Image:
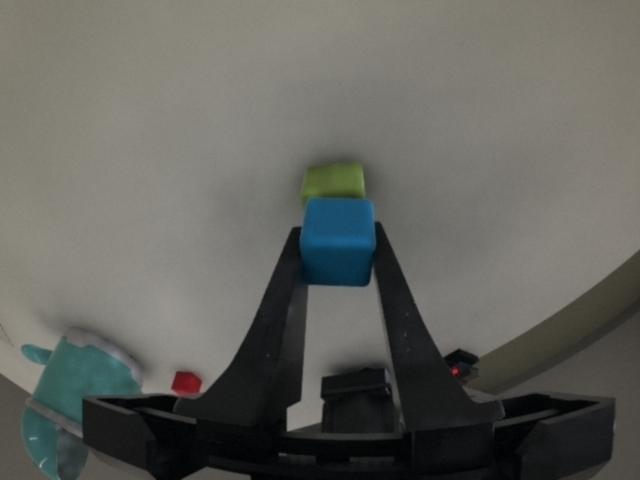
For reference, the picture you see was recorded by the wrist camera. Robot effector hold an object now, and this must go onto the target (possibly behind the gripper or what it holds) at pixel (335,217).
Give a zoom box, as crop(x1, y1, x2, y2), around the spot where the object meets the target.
crop(270, 160, 390, 280)
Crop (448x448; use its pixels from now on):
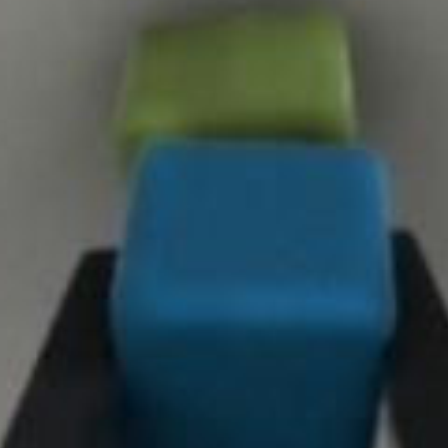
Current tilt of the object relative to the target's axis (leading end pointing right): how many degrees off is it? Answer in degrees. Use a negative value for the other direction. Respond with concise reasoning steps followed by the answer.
Leading end at [258, 224]
20 mm back along its center line: [252, 354]
If it were straight, that would be at [253, 345]
The difference has a component of 0.7 px left
At about 9.92 px/mm, that's 0.7 / 9.92 = 0.1 mm
Its back end leans asin(0.1 / 20) = 0° that way
So: 0
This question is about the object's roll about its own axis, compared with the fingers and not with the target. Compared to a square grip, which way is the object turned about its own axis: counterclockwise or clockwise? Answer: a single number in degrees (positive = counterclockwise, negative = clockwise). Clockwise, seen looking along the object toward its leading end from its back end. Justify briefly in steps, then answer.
Across its leading end, its midline runs from [145, 221] to [371, 227]
Square in the fingers, that would run from [147, 232] to [372, 216]
So it's rolled about 7° clockwise
So: -7
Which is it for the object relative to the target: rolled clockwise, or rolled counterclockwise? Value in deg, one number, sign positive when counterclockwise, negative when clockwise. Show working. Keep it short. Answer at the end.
Across its leading end, its midline runs from [145, 221] to [371, 227]
Matched to the target, that would run from [147, 233] to [372, 215]
So it's rolled about 8° clockwise
So: -8
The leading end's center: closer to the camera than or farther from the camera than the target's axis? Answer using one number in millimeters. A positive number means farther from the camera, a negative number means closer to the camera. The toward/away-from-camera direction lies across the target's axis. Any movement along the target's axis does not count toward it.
0.4
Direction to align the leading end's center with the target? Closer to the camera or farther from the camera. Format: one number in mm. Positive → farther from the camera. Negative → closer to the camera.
-0.4
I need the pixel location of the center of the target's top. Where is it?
[242, 214]
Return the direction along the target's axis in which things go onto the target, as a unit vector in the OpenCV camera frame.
[0.07, -0.66, 0.75]
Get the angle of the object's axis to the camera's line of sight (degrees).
41 degrees
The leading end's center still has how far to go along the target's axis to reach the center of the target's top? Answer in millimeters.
1.2 mm
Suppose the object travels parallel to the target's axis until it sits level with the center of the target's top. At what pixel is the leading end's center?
[258, 217]
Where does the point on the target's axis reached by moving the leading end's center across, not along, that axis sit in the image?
[242, 220]
